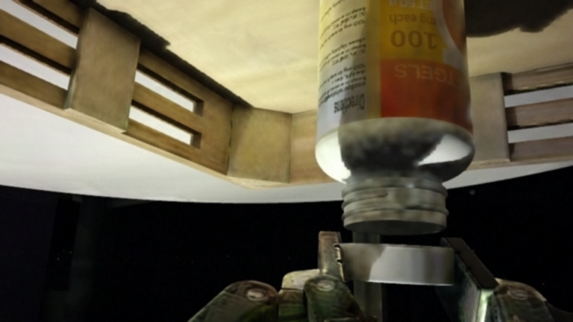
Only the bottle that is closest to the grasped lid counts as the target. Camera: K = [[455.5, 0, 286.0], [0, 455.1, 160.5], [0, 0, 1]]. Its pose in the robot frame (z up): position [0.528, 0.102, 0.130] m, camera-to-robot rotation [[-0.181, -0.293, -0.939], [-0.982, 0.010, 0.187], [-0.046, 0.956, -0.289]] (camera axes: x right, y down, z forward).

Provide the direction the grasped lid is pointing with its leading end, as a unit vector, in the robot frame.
[0.08, -0.02, -1.00]
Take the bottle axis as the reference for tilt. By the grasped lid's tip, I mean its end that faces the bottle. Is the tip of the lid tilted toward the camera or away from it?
toward
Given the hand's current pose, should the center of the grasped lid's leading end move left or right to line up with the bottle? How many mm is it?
0.5 mm right
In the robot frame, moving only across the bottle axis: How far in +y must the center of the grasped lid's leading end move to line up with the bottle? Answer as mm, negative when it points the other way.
-0.5
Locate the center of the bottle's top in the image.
(394, 228)
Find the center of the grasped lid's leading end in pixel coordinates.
(392, 246)
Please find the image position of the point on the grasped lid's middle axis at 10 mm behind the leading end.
(392, 276)
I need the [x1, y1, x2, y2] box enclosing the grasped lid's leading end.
[334, 243, 454, 250]
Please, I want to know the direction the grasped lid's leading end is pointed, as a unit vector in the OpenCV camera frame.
[0.05, -0.98, 0.21]
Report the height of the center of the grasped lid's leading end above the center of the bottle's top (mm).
6.4
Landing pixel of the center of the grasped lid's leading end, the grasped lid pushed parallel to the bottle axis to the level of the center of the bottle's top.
(392, 228)
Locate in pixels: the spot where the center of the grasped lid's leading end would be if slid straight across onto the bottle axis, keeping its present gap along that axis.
(394, 246)
